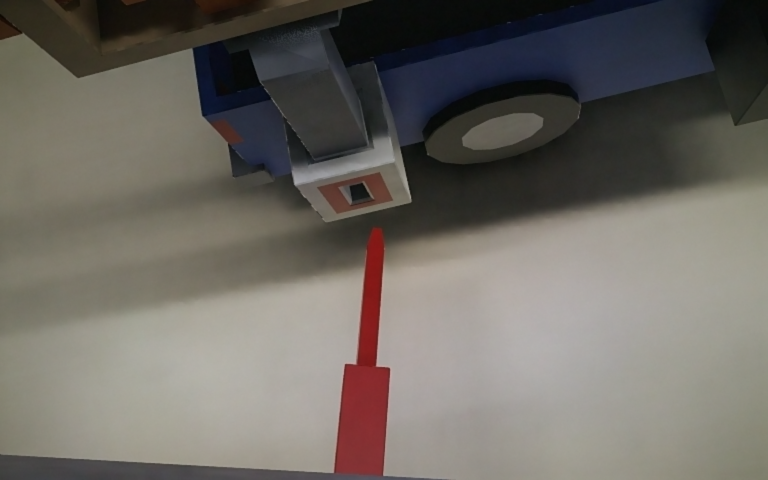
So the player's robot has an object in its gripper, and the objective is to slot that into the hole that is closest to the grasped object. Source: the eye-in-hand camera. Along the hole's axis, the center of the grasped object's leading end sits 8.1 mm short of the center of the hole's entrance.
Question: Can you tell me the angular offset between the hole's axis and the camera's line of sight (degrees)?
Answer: 71°
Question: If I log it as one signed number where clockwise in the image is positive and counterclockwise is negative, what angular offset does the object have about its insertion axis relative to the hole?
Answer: 14°
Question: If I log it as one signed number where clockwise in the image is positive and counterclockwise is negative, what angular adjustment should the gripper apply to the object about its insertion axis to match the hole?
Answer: -14°
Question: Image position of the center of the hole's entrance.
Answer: (356, 193)
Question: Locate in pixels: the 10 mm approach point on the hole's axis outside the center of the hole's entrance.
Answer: (364, 235)
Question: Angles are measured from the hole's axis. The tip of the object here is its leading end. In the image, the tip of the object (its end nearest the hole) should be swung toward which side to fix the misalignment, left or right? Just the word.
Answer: left
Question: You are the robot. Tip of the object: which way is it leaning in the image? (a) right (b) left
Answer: a
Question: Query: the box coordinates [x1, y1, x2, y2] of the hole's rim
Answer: [340, 182, 372, 204]
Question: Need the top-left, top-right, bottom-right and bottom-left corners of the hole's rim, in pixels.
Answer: (340, 187), (362, 182), (372, 199), (351, 204)
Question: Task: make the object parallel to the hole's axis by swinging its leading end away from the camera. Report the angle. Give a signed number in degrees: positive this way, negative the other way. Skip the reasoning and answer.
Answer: -14
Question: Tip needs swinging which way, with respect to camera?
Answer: Toward the camera.
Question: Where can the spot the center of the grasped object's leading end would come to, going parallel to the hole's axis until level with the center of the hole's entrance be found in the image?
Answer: (370, 201)
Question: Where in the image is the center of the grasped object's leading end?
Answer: (376, 233)
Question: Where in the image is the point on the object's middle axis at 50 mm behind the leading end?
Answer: (358, 448)
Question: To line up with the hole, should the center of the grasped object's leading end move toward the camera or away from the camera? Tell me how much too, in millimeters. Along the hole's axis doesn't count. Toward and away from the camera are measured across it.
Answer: toward, 7 mm
